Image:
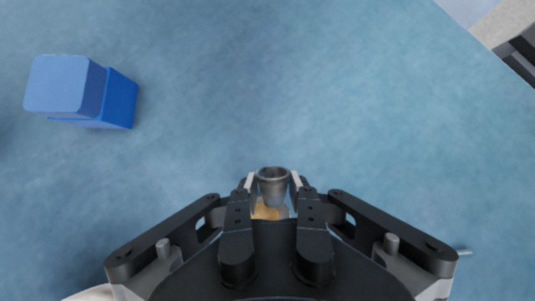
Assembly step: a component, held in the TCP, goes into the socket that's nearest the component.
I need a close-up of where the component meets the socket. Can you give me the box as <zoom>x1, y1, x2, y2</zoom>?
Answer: <zoom>250, 150, 350, 250</zoom>
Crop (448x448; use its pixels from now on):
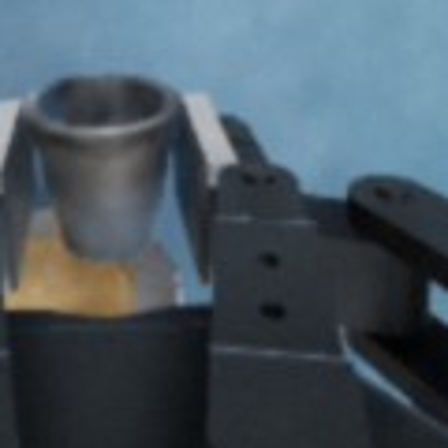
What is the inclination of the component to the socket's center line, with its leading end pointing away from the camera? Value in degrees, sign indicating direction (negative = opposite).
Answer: -8
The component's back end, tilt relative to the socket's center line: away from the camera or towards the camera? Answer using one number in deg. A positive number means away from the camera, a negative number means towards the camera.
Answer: 8
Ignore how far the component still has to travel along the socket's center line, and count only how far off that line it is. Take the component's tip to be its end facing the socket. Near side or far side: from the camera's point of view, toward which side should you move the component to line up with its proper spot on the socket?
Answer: Near side
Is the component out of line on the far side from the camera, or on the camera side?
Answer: On the far side from the camera, 10.4 mm.
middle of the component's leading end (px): [107, 236]
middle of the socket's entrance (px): [55, 287]
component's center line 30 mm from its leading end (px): [101, 105]
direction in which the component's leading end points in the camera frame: [0.05, 0.96, 0.27]
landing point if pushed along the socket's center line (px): [107, 246]
